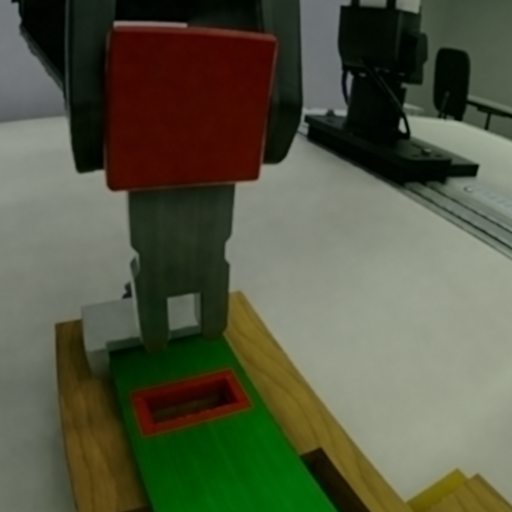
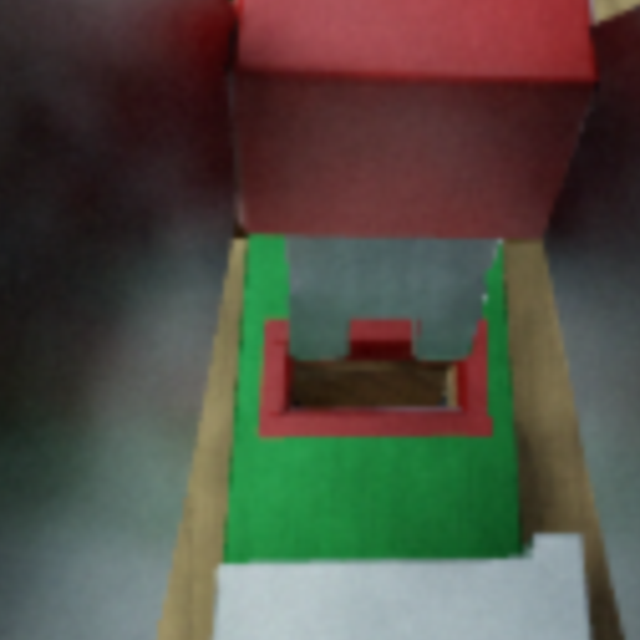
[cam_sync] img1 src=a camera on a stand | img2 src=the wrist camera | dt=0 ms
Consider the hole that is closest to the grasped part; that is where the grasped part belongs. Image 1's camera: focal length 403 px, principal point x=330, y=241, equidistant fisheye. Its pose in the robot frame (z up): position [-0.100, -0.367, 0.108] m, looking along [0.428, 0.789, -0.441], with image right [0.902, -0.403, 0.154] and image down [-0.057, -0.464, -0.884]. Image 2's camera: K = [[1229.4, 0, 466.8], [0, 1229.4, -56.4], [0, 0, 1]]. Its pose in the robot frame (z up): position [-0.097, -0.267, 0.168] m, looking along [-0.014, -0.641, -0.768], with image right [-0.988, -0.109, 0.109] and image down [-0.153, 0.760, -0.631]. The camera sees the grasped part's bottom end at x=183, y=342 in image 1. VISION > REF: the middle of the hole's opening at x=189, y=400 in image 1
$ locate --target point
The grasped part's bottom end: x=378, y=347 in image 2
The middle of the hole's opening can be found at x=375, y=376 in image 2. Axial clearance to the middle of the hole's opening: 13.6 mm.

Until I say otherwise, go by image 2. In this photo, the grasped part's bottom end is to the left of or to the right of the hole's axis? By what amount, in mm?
0.1 mm left
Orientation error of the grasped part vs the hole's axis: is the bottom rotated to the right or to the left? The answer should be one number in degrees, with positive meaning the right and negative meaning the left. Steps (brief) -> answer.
Bottom at x=378, y=347
50 mm back along its center line: x=415, y=29
If it were straight, that would be at x=422, y=35
The difference has a component of 7.7 px to the left
At about 16.44 px/mm, that's 7.7 / 16.44 = 0.5 mm
Its upper end leans asin(0.5 / 50) = 1° that way, so its bottom points to the right
So: 1
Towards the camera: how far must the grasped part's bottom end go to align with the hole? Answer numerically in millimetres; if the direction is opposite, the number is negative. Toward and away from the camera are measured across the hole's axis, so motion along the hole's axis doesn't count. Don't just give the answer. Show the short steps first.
Image 2: bottom at x=378, y=347, hole at x=375, y=376
Image 1: bottom at x=183, y=342, hole at x=189, y=400
Let g be the gap along the axis, d the offset away from image 2's camera, and s the offset to the right in image 2
s ≈ -0.1 mm
In image 2 it looks 2.5 mm out along the axis: 0.34 g + 0.94 d = 2.5
In image 1 it looks 10.6 mm out along the axis: 0.64 g - 0.76 d - 0.07 s = 10.6
Solving: g = 13.8 mm, d = -2.3 mm
So: -2.3
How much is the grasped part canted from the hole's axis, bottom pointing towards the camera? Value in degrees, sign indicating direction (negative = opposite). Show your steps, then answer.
If it were straight, the grasped part would be seen about 21° from end-on
It's seen about 22° from end-on
Its upper end leans 22 - 21 = 1° further from the camera, so its bottom points nearer to the camera
So: 1
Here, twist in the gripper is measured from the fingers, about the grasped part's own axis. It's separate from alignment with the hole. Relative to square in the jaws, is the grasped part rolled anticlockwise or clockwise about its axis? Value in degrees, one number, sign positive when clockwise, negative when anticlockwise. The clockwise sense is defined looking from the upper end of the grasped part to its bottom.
-1
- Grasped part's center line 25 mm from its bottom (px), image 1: x=179, y=216
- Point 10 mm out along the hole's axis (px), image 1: x=186, y=365
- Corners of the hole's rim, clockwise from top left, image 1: x=144, y=398, x=224, y=379, x=236, y=401, x=152, y=423
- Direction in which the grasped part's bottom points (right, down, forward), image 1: [-0.17, 0.88, 0.44]
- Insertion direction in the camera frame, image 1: [-0.15, 0.88, 0.44]
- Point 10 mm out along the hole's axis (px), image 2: x=381, y=338
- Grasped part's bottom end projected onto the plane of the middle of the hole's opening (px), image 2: x=371, y=399
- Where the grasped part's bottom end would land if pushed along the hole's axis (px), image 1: x=188, y=391
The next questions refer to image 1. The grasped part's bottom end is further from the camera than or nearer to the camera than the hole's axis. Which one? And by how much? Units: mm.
2.4 mm further
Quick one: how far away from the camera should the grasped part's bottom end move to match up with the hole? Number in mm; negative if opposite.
-2.4
